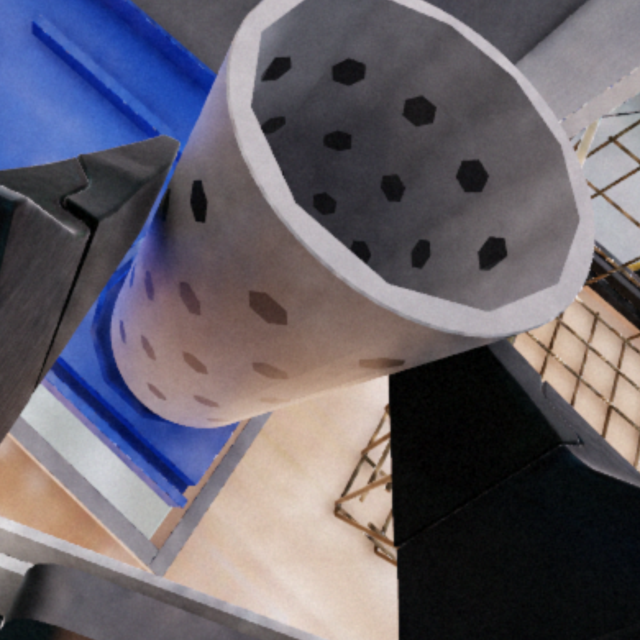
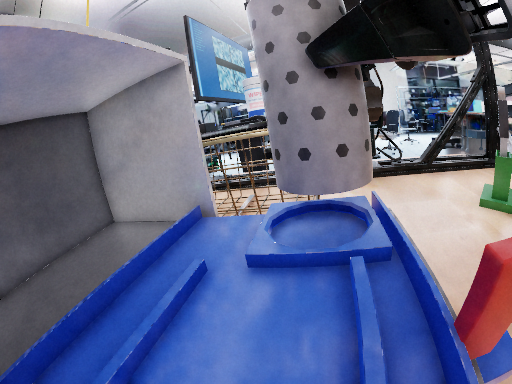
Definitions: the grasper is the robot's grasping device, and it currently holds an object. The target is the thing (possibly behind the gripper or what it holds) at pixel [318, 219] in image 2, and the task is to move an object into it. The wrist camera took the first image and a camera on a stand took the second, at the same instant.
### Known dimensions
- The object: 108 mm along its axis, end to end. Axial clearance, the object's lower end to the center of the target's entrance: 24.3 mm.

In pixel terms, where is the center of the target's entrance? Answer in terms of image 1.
[185, 329]
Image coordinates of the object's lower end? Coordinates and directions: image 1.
[202, 330]
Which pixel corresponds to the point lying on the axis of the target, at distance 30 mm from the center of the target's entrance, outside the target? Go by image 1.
[209, 304]
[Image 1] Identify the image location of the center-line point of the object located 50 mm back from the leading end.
[263, 275]
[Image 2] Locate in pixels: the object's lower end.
[324, 178]
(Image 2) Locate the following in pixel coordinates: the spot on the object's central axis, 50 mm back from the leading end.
[313, 94]
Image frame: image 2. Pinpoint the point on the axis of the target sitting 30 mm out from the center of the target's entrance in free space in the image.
[314, 172]
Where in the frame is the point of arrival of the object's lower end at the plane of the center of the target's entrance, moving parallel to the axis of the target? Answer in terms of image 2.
[327, 216]
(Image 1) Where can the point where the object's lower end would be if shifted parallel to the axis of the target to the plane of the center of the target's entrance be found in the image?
[183, 348]
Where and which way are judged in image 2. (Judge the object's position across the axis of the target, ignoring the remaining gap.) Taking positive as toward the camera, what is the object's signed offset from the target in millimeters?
-4 mm
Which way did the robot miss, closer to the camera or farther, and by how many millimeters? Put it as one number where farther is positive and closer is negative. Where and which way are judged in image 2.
+4 mm
